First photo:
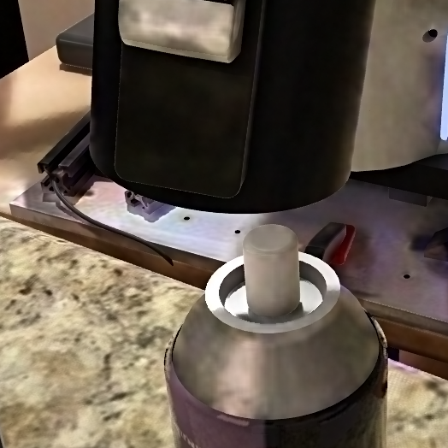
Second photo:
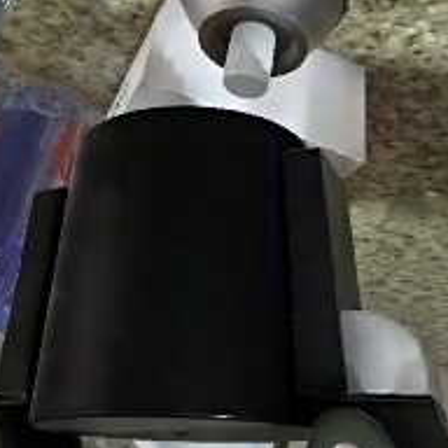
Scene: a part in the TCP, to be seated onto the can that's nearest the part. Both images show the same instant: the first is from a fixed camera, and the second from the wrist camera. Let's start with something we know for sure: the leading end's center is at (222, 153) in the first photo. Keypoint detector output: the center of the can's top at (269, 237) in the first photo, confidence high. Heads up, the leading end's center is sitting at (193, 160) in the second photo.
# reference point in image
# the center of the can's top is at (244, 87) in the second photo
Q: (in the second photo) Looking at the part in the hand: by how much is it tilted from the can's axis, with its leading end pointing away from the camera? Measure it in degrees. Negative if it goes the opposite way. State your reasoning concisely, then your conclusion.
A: If it were straight, the part would be seen about 63° from end-on
It's seen about 67° from end-on
Its tail end leans 67 - 63 = 4° away from the camera, so its leading end points toward the camera
=> -4

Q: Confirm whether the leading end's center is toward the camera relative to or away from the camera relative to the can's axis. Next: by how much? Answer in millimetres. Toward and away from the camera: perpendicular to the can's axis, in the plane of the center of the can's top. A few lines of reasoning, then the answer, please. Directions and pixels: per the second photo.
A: The second photo: leading end at (193, 160), can at (244, 87)
The first photo: leading end at (222, 153), can at (269, 237)
Let g be the gap along the axis, d the offset away from the second photo's camera, and s the offset to the right in the second photo
s ≈ -8.7 mm
In the second photo it looks 17.7 mm out along the axis: 0.83 g + 0.56 d + 0.02 s = 17.7
In the first photo it looks 17.3 mm out along the axis: 0.82 g - 0.36 d + 0.45 s = 17.3
Solving: g = 24.2 mm, d = -3.9 mm
=> 3.9 mm toward

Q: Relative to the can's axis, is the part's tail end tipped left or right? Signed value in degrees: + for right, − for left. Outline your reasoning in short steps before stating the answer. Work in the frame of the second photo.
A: Leading end at (193, 160)
30 mm back along its center line: (186, 315)
If it were straight, that would be at (160, 308)
The difference has a component of 27.1 px right
At about 5.34 px/mm, that's 27.1 / 5.34 = 5.1 mm
Its tail end leans asin(5.1 / 30) = 10° that way, so its leading end points left
=> 10

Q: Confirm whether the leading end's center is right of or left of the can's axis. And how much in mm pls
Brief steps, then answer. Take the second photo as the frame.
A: Leading end at (193, 160), can at (244, 87)
Gap along the axis ≈ 24.1 mm
Pushed straight on, it lands at (212, 72)
Its miss has a component of 34.4 px left
Scale that way ≈ 3.98 px/mm
Offset = 34.4 / 3.98 = 8.6 mm
=> 8.6 mm left
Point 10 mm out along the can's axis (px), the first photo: (267, 198)
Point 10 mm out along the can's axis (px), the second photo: (238, 122)
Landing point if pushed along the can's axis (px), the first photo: (230, 251)
